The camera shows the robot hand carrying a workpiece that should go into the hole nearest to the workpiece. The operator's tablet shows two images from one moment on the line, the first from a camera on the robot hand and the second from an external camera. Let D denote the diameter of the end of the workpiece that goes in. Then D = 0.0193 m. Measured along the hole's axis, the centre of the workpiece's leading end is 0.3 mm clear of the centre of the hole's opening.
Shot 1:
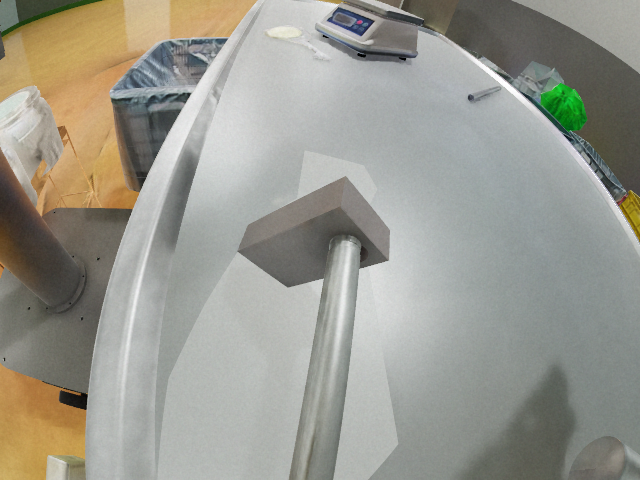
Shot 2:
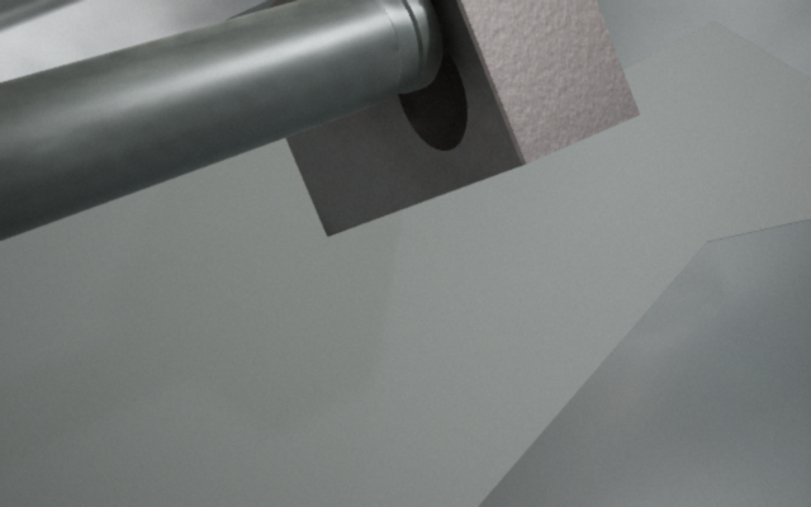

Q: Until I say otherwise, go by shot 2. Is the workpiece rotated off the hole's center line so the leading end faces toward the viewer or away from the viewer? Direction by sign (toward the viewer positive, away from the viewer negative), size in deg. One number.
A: -1
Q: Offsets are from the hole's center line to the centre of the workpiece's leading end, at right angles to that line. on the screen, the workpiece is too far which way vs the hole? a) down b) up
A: b
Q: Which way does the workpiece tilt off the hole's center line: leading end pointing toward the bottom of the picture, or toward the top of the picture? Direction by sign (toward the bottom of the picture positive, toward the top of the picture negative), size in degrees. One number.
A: -1
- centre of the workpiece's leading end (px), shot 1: (345, 243)
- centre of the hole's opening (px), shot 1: (351, 253)
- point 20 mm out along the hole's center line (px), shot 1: (348, 280)
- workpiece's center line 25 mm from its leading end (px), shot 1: (341, 278)
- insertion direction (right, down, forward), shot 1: [0.17, -0.78, 0.61]
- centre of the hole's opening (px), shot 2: (428, 91)
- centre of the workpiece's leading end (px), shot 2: (411, 31)
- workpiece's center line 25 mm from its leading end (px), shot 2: (282, 72)
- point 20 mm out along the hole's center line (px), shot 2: (330, 126)
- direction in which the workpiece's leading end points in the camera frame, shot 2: [0.81, -0.38, 0.44]
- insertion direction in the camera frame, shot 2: [0.82, -0.38, 0.43]
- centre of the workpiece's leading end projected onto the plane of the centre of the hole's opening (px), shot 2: (412, 30)
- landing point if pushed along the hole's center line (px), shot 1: (345, 243)
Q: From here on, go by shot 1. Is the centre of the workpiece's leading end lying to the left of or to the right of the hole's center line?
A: left
